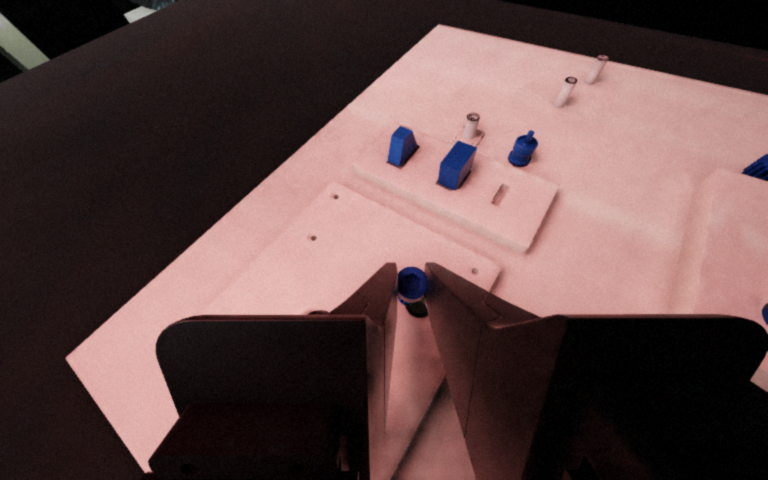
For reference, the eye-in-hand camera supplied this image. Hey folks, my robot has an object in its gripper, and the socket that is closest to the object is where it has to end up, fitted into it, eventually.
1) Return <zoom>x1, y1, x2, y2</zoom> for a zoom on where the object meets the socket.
<zoom>350, 240, 450, 340</zoom>
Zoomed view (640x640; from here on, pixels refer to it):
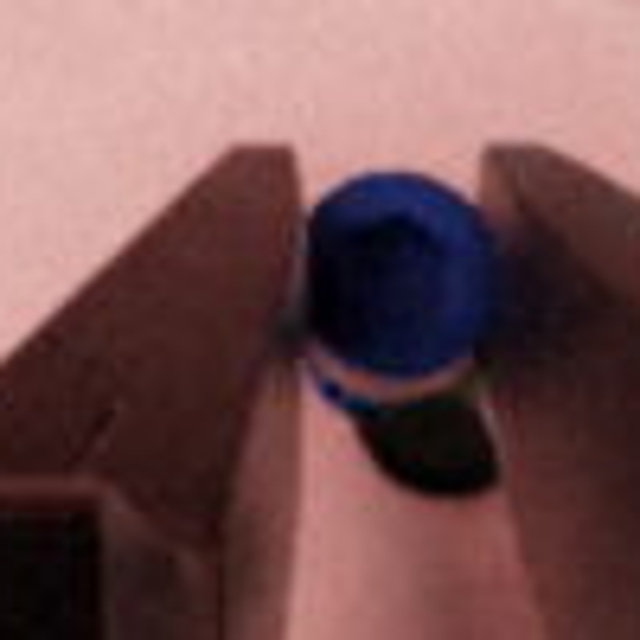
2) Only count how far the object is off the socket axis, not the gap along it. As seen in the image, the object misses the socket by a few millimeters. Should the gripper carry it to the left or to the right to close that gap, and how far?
To the right, 6.0 mm
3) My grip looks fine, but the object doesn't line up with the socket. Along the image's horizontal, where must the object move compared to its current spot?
To the right of it.
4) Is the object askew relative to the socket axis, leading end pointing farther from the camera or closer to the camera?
Farther
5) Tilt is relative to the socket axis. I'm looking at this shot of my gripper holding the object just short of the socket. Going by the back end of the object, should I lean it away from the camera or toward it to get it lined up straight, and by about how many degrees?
Away from the camera, 7°
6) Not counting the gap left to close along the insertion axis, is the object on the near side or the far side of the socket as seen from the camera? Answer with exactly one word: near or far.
far
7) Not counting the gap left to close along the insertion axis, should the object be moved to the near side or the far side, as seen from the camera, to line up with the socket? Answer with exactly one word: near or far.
near
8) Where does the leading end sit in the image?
(360, 361)
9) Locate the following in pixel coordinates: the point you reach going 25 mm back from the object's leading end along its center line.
(393, 282)
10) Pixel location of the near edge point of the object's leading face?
(357, 417)
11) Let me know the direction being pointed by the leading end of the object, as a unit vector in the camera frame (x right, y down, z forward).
[0.00, 0.38, 0.92]
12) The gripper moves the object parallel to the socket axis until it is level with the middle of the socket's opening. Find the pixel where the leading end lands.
(360, 371)
